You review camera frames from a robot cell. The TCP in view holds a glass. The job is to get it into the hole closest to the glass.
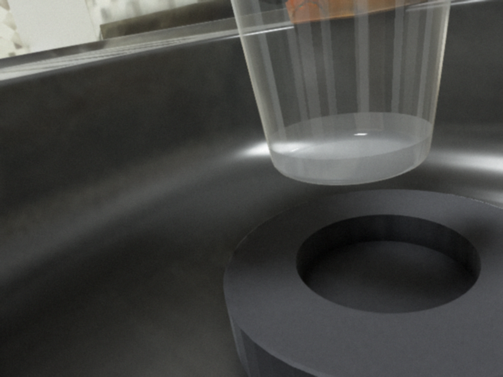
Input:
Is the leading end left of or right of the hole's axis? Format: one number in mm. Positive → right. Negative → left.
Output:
-11
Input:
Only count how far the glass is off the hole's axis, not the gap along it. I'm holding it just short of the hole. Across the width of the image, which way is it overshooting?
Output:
To the left.
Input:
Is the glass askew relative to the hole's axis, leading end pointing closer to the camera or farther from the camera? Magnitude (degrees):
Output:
Closer, 1 degree
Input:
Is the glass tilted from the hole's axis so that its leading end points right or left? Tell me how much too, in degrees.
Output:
Left, 1 degree
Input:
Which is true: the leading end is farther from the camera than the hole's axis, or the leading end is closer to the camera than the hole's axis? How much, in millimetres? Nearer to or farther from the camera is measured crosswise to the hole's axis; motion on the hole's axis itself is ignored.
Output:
Farther, 27 mm
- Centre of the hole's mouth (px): (382, 254)
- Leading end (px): (348, 159)
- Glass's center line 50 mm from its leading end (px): (339, 33)
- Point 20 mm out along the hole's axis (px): (379, 208)
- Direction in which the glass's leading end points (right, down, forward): [0.15, 0.92, 0.37]
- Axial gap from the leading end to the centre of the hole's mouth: 30 mm
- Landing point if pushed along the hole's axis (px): (352, 222)
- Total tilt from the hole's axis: 1 degree
